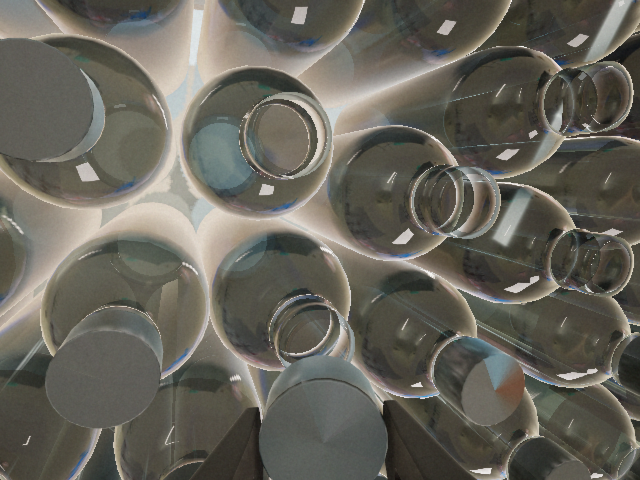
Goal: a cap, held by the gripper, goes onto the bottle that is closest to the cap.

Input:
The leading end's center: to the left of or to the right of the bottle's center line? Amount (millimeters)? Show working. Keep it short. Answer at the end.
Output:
Leading end at [321, 409], bottle at [320, 349]
Gap along the axis ≈ 29.2 mm
Pushed straight on, it lands at [293, 362]
Its miss has a component of 26.5 px left
Scale that way ≈ 3.06 px/mm
Offset = 26.5 / 3.06 = 8.7 mm
Final answer: 8.7 mm left

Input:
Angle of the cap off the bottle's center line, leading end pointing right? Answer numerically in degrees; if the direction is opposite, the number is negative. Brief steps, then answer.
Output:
Leading end at [321, 409]
10 mm back along its center line: [322, 428]
If it were straight, that would be at [334, 432]
The difference has a component of 11.6 px left
At about 4.18 px/mm, that's 11.6 / 4.18 = 2.8 mm
Its back end leans asin(2.8 / 10) = 16° that way, so its leading end points right
Final answer: 16

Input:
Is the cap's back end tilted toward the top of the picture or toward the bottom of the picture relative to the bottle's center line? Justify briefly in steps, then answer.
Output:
Leading end at [321, 409]
10 mm back along its center line: [322, 428]
If it were straight, that would be at [334, 432]
The difference has a component of 4.8 px toward the top of the picture
At about 3.99 px/mm, that's 4.8 / 3.99 = 1.2 mm
Its back end leans asin(1.2 / 10) = 7° that way, so its leading end points toward the bottom of the picture
Final answer: Up

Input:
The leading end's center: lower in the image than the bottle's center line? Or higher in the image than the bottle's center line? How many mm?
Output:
3.3 mm lower

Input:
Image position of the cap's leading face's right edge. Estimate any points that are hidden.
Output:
[376, 407]

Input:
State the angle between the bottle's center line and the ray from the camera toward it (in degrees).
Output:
28

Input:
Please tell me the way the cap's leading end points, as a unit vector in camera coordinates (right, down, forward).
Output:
[-0.02, -0.04, 1.00]

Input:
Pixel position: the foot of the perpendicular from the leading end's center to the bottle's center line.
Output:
[353, 392]
